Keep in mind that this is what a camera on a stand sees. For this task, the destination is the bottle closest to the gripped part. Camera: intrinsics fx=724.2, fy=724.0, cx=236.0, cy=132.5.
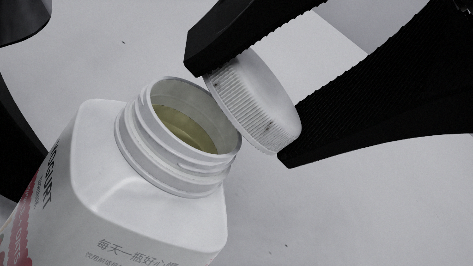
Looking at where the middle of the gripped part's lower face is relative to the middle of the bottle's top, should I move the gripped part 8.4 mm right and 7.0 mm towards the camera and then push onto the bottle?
Not yet. That move goes the wrong way. Tilt the gripped part's upper end 15° left and 13° towards the camera, pivoting on its lower end. Move the gripped part 8.4 mm left and 7.0 mm towards the camera. Then guide it straight on.
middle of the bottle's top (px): [195, 115]
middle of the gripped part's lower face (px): [238, 104]
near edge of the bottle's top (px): [175, 139]
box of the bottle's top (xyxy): [146, 75, 242, 157]
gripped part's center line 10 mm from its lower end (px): [262, 85]
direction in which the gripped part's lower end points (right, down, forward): [-0.78, 0.57, 0.28]
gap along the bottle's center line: 8.6 mm
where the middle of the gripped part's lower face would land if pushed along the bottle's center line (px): [223, 122]
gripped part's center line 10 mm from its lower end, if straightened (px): [255, 82]
